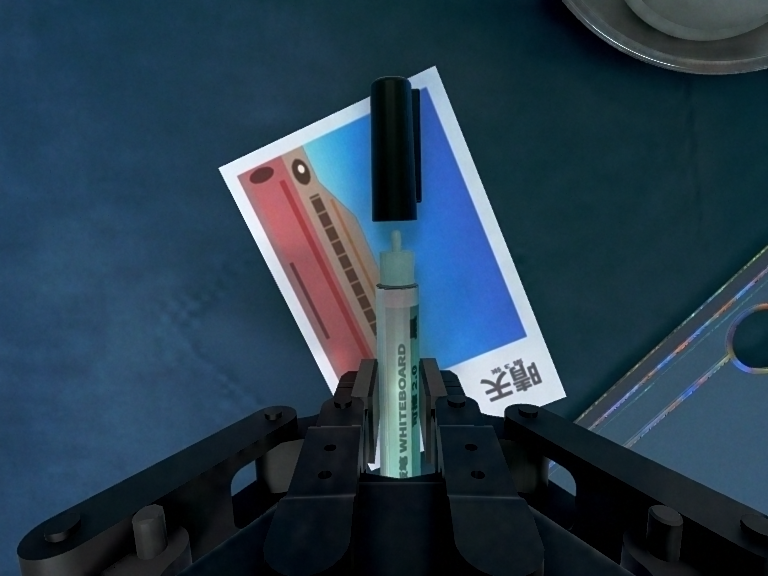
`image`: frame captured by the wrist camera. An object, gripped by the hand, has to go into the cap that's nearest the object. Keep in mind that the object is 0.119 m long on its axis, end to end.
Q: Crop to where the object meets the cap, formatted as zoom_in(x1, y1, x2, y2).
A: zoom_in(340, 200, 510, 370)
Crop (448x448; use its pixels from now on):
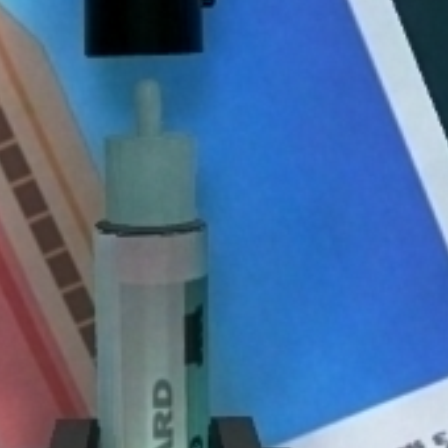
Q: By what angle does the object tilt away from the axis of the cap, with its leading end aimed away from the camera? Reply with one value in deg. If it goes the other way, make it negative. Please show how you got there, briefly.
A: Leading end at [148, 78]
30 mm back along its center line: [152, 294]
If it were straight, that would be at [154, 294]
The difference has a component of 0.1 px toward the camera
At about 1.71 px/mm, that's 0.1 / 1.71 = 0.1 mm
Its back end leans asin(0.1 / 30) = 0° that way
=> 0
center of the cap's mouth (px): [144, 54]
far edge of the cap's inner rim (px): [144, 53]
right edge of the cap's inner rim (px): [195, 53]
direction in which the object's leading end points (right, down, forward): [-0.02, -0.98, -0.18]
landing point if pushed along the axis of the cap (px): [147, 54]
